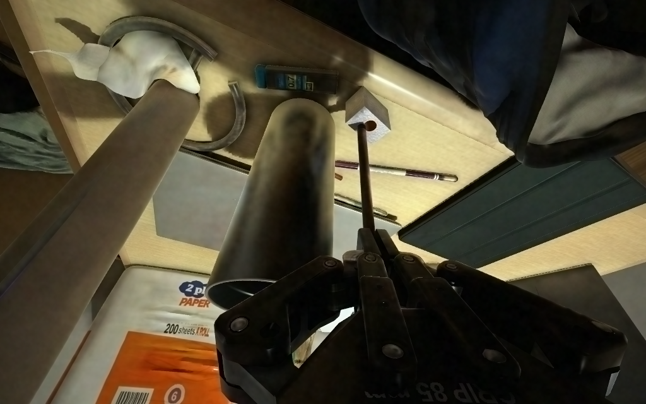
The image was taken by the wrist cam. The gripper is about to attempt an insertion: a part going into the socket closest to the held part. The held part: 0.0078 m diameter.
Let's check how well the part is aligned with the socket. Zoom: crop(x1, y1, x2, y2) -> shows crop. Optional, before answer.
crop(310, 80, 410, 180)
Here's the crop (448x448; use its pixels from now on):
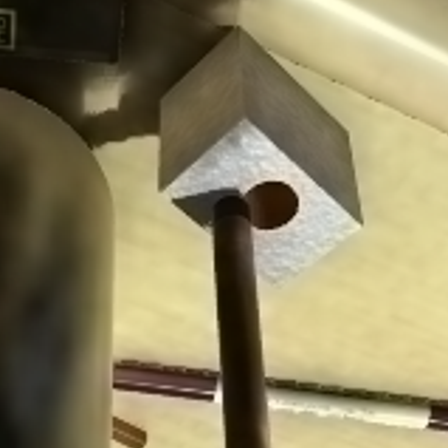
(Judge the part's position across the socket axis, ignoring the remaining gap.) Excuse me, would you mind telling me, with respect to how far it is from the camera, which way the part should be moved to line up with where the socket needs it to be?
Farther from the camera
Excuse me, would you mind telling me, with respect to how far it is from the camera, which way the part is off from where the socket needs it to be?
Too near the camera
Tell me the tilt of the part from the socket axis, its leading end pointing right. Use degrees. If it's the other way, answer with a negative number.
-1
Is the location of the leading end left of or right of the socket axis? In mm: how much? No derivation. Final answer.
left, 8.0 mm
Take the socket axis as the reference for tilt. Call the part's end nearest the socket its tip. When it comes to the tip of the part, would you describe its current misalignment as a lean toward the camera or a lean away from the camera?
Toward
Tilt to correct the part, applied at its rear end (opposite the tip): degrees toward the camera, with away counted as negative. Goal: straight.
4°
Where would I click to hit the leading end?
[230, 208]
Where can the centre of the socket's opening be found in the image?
[269, 205]
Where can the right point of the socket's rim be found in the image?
[299, 202]
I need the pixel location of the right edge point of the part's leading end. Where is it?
[249, 205]
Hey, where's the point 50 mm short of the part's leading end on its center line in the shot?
[243, 392]
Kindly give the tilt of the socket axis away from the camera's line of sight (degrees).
35°
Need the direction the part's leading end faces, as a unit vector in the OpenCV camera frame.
[0.04, -0.82, 0.57]
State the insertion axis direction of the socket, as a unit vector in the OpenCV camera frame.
[0.07, -0.77, 0.63]
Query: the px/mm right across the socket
5.0
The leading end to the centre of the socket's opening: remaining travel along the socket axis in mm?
2.0 mm
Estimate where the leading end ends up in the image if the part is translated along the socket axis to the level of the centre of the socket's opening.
[229, 202]
